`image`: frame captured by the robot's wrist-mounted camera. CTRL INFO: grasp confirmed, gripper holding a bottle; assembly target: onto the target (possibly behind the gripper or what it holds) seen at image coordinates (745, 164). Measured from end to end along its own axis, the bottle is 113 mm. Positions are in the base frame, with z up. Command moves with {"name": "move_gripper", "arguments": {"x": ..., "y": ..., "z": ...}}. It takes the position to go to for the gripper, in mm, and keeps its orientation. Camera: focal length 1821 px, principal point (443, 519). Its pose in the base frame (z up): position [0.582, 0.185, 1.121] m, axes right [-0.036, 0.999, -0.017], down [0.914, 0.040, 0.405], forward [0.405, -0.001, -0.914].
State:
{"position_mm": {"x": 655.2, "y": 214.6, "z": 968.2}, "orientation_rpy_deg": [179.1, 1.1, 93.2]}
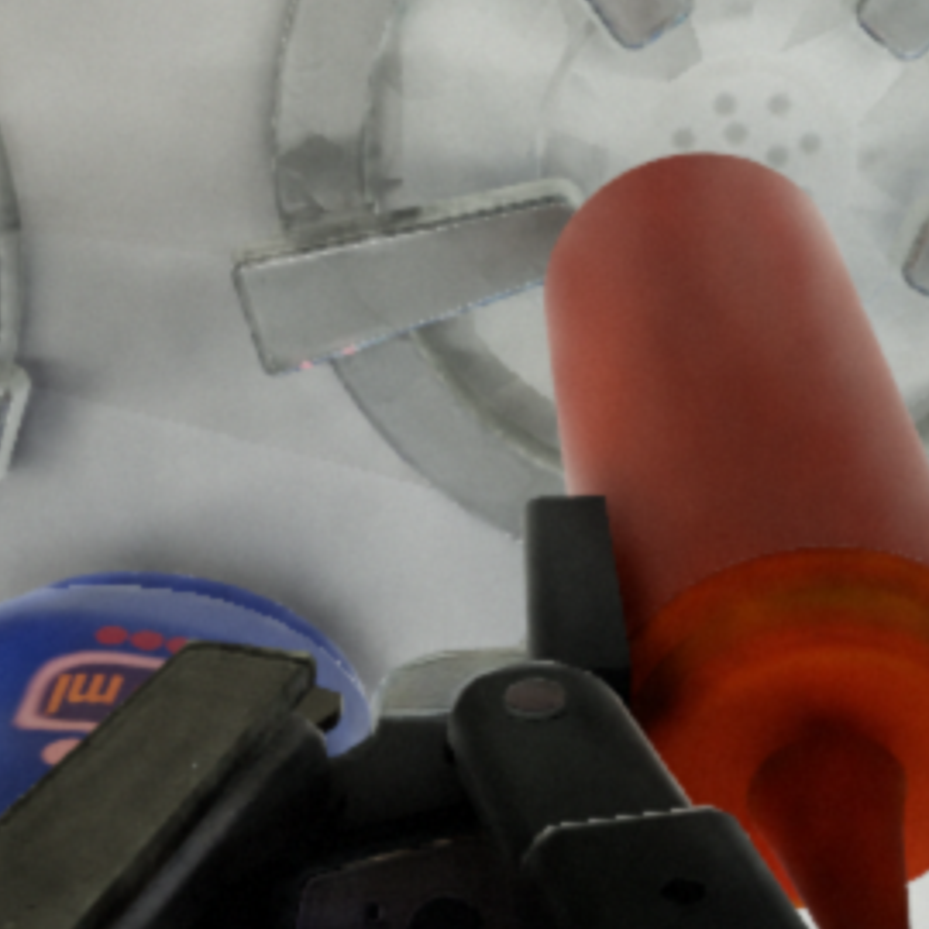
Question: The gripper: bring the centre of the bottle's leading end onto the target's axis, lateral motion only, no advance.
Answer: {"name": "move_gripper", "arguments": {"x": 647.8, "y": 225.2, "z": 968.2}}
